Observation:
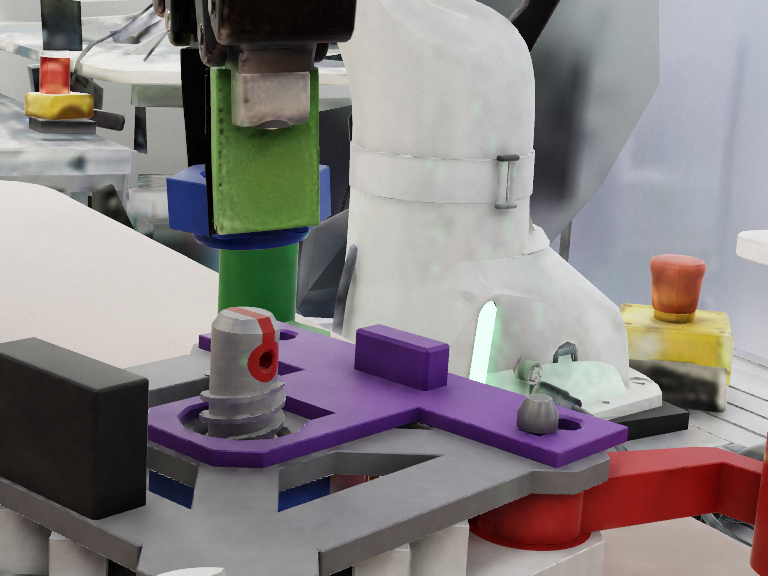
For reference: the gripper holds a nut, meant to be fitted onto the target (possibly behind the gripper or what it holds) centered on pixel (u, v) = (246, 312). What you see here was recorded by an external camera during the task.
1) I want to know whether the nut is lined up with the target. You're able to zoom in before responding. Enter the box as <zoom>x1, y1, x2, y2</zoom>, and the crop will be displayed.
<zoom>130, 190, 330, 390</zoom>
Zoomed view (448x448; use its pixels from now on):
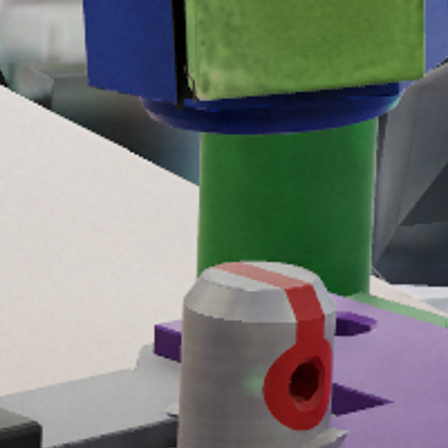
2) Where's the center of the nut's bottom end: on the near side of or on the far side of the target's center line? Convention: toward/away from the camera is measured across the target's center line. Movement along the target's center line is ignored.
far side
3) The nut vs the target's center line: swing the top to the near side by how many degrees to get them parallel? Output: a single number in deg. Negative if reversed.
-0.9
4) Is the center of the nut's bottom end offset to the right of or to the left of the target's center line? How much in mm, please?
right, 0.7 mm
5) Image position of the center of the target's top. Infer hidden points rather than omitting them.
(260, 274)
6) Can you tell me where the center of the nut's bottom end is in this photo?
(273, 107)
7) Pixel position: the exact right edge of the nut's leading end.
(405, 102)
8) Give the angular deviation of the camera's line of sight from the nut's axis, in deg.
77.7 deg
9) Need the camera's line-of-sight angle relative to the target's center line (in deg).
75.6 deg
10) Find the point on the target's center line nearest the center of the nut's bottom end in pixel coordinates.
(266, 125)
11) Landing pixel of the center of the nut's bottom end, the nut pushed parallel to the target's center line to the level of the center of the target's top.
(267, 253)
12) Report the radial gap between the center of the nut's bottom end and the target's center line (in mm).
9.2 mm
